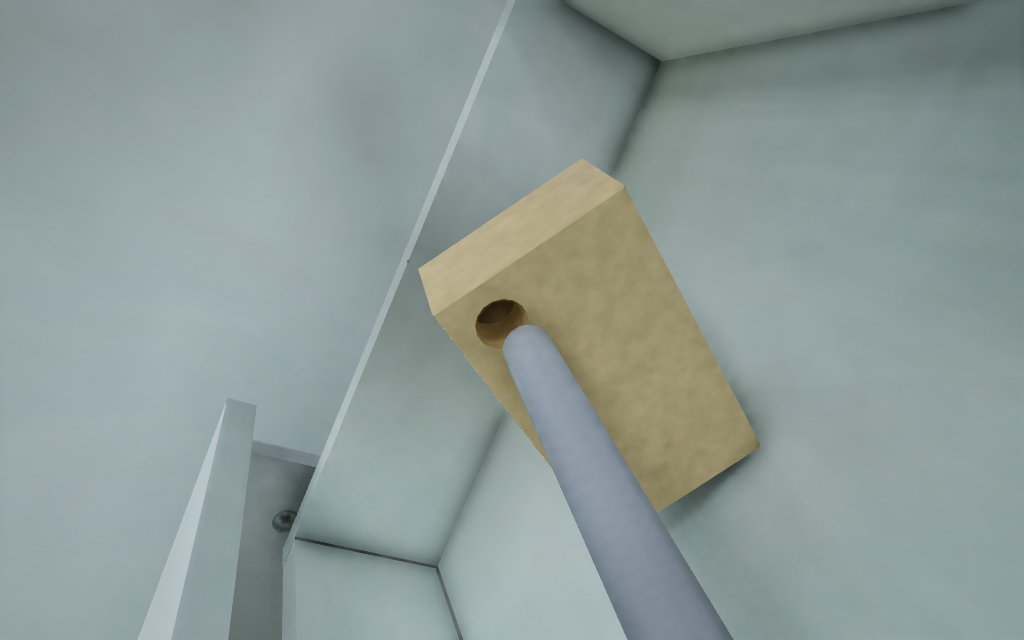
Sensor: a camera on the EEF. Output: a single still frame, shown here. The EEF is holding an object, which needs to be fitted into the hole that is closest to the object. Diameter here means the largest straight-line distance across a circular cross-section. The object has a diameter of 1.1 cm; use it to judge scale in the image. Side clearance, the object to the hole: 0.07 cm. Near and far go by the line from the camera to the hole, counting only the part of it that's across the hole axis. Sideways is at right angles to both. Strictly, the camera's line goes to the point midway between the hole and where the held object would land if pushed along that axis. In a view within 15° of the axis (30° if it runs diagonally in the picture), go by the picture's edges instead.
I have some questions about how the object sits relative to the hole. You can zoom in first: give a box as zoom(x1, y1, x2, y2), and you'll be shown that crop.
zoom(430, 250, 630, 450)
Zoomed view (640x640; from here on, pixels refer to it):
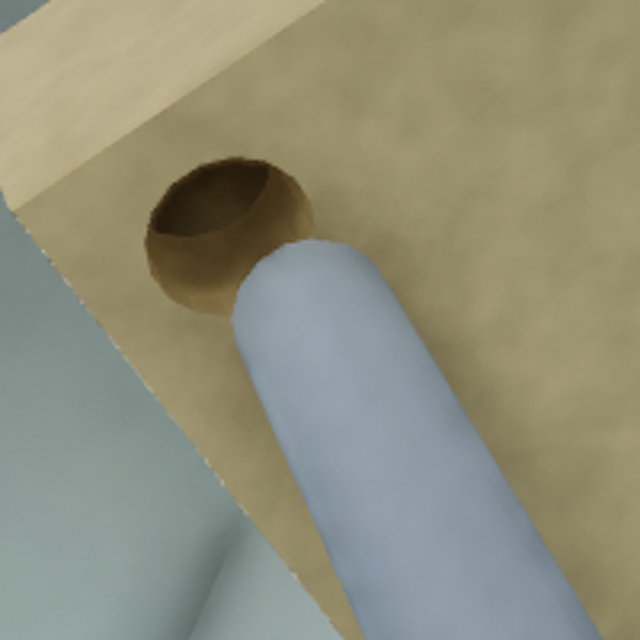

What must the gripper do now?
Move the object 0.3 cm left and 0.4 cm closer to the camera. Then slide it straight in.
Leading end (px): (304, 300)
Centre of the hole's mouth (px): (230, 238)
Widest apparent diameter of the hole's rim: 174 px
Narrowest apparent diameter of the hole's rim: 151 px
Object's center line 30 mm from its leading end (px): (425, 533)
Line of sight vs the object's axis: 30°
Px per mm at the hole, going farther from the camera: 12.4

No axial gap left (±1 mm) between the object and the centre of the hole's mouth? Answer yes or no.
No
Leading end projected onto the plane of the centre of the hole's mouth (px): (283, 261)
